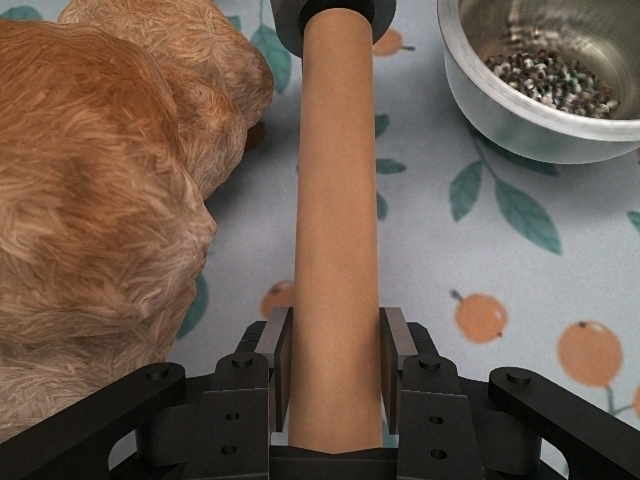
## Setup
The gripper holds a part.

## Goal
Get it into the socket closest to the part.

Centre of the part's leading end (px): [338, 33]
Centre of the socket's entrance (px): [336, 19]
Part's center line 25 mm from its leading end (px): [337, 84]
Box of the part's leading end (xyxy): [304, 5, 372, 57]
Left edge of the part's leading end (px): [305, 38]
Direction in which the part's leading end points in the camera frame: [0.02, -0.93, 0.36]
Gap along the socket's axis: 4.6 mm
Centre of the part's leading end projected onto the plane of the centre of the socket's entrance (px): [335, 24]
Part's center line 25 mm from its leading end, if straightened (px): [350, 83]

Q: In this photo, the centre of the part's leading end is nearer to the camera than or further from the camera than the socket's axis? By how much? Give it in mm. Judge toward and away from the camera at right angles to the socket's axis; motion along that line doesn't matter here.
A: 2.6 mm further

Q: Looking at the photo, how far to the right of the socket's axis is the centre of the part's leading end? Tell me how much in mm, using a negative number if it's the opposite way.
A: -0.8

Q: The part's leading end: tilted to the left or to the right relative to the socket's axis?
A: Right

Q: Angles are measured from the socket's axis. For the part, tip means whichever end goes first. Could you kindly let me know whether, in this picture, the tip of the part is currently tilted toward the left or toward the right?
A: The tip is tilted toward the right.
